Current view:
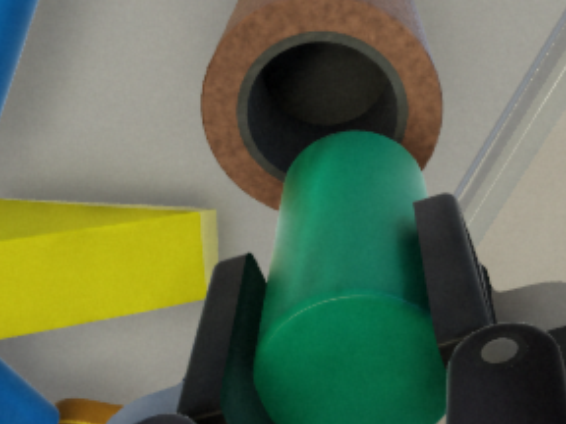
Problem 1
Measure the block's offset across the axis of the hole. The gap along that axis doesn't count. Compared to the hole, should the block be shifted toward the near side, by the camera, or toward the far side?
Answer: Toward the near side, 14 mm.

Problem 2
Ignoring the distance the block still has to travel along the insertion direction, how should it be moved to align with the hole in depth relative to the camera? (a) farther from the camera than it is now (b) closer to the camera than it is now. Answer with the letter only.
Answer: b

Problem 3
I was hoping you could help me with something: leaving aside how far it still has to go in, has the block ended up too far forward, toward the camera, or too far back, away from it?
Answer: back

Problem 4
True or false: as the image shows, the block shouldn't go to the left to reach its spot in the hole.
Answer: False
